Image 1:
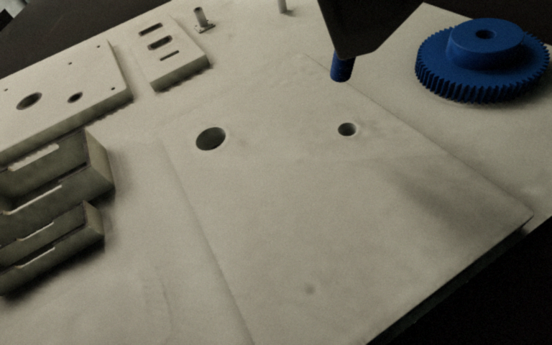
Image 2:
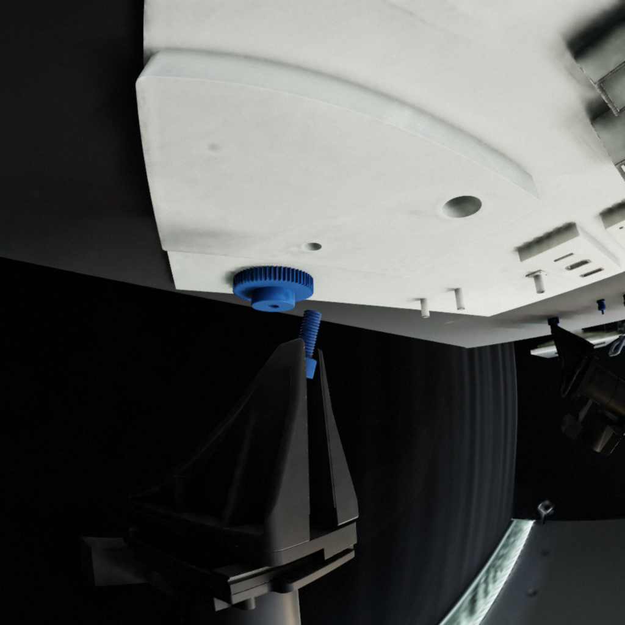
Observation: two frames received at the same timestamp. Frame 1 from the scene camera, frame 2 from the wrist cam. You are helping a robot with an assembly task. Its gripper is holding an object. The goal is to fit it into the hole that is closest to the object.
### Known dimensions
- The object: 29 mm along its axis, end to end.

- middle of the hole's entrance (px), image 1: (347, 129)
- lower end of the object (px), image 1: (340, 75)
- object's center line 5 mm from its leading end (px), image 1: (342, 64)
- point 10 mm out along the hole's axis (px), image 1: (347, 114)
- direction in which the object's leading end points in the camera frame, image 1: [0.02, 0.47, 0.88]
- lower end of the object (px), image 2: (313, 312)
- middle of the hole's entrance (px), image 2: (312, 247)
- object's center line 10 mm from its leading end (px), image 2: (307, 334)
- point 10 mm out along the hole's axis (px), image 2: (312, 265)
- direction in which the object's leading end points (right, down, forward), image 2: [0.23, -0.95, 0.23]
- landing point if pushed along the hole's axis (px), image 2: (311, 242)
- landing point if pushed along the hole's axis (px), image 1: (342, 135)
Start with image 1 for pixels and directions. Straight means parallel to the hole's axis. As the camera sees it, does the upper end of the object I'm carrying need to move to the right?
No
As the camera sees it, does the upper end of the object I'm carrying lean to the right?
Yes
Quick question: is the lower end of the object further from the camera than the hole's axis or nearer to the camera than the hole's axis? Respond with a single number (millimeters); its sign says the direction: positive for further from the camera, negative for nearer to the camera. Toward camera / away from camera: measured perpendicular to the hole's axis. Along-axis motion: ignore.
-4.2
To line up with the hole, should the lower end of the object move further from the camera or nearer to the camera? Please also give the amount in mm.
4.2 mm further
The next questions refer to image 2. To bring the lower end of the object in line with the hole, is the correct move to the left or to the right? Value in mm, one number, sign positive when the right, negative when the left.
0.2
